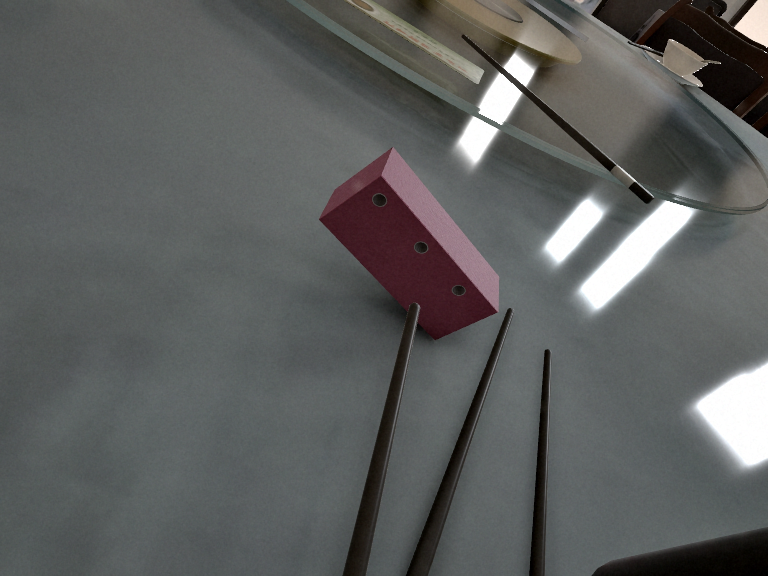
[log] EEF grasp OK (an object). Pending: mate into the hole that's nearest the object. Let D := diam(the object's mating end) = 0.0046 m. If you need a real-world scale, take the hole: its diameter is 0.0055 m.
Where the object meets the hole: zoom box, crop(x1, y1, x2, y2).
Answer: crop(350, 230, 500, 380)
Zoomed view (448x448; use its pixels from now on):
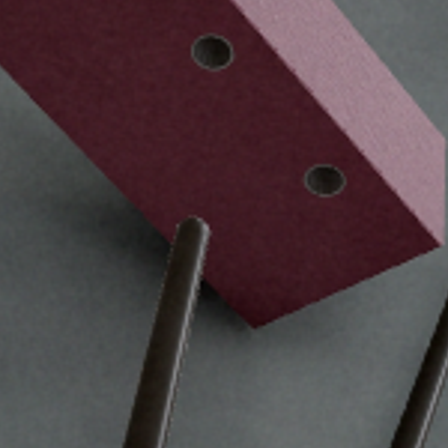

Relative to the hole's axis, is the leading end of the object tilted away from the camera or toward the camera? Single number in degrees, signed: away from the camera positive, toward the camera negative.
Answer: -4

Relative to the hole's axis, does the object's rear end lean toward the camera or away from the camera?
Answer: away

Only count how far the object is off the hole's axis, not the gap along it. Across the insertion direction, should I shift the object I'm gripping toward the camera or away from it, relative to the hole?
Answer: I should shift it toward the camera.

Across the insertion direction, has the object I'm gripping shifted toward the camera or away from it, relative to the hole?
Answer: It has shifted away from the camera.

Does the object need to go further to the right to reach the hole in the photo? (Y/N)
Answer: N

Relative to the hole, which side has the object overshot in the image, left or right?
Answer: Right

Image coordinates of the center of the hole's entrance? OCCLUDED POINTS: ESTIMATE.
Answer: [212, 52]

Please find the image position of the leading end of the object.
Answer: [194, 225]

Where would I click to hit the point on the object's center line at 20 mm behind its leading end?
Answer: [168, 338]

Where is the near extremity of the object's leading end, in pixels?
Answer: [197, 213]

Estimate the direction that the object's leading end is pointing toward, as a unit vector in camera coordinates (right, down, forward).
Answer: [0.20, -0.67, 0.71]

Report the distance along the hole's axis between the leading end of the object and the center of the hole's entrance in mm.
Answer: 35 mm

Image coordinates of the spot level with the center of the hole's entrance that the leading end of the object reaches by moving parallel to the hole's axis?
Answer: [226, 74]
